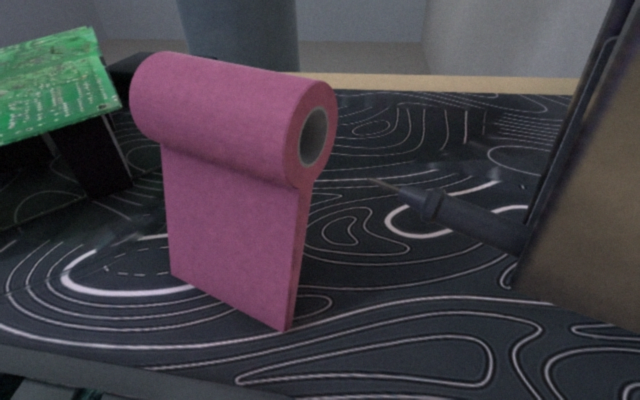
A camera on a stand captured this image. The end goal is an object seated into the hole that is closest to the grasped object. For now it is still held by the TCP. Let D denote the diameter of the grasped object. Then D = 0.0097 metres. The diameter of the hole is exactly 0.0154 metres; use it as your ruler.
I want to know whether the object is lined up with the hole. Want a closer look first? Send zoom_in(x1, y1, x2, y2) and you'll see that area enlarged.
zoom_in(160, 30, 460, 330)
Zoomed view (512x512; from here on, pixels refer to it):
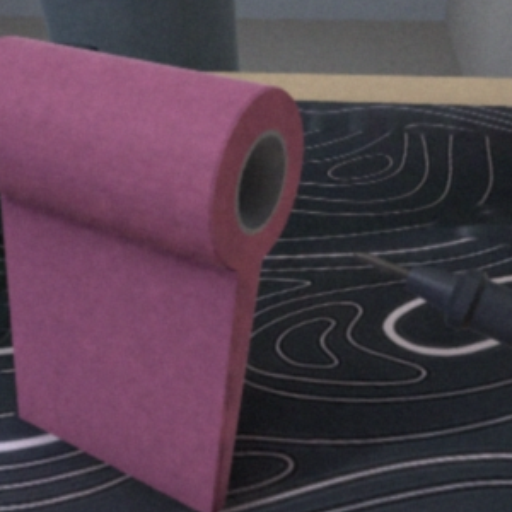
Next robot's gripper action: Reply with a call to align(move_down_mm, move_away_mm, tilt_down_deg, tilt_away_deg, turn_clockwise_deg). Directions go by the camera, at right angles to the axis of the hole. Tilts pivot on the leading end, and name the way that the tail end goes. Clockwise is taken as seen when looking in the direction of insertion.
align(-6.8, -4.6, -6, -4, 0)
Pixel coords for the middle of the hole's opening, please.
(262, 183)
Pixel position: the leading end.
(351, 252)
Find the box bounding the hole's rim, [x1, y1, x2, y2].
[238, 135, 284, 229]
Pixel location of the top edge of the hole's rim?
(275, 136)
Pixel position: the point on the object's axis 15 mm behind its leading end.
(440, 288)
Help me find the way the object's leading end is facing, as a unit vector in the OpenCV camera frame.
[-0.87, -0.39, 0.30]
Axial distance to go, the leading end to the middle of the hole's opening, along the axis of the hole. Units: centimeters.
1.6 cm
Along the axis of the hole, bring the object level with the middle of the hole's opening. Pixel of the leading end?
(263, 226)
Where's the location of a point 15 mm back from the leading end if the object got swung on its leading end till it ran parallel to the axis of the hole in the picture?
(443, 279)
